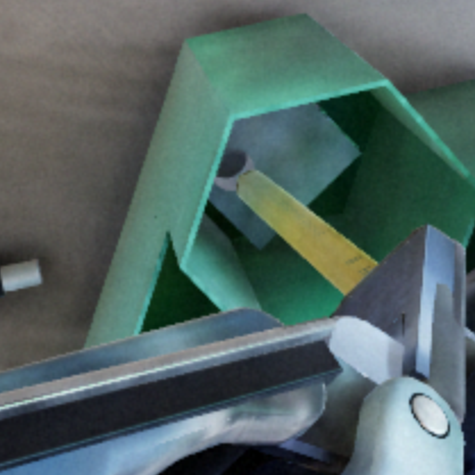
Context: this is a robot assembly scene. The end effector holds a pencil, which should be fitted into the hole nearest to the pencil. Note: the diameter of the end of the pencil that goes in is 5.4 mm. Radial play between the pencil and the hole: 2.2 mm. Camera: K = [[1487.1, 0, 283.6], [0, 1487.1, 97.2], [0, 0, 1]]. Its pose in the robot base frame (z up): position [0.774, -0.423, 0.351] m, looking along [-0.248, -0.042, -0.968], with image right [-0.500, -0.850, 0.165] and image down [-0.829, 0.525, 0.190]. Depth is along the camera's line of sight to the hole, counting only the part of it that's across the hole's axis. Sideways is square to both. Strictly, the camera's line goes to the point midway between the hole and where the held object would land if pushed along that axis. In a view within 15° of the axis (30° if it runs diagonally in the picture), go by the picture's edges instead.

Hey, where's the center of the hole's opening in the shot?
x=232, y=169
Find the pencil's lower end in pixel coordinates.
x=239, y=175
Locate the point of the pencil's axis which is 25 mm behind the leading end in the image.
x=261, y=194
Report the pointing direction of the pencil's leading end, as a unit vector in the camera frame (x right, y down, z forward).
[-0.21, -0.10, 0.97]
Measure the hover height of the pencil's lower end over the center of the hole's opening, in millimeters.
1.2
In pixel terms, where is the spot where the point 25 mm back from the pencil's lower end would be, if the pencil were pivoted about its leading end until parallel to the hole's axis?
x=255, y=204
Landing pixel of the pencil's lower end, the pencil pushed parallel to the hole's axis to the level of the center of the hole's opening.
x=238, y=173
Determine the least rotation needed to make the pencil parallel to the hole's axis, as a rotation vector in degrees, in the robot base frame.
[-5, -3, 0]
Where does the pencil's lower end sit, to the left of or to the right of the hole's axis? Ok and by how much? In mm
0.7 mm right
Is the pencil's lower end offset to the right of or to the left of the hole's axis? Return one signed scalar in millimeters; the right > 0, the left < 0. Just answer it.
0.7
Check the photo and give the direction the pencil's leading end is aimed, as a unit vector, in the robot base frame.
[-0.05, 0.08, -1.00]
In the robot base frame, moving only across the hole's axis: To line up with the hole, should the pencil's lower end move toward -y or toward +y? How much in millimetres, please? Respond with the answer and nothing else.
0.6 mm +y
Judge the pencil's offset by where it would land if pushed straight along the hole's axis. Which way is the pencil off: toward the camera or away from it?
Away from the camera, 1.5 mm.
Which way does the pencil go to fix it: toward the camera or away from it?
Toward the camera, 1.5 mm.
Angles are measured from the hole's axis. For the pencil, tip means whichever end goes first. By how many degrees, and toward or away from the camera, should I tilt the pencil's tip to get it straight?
3 degrees, toward the camera.
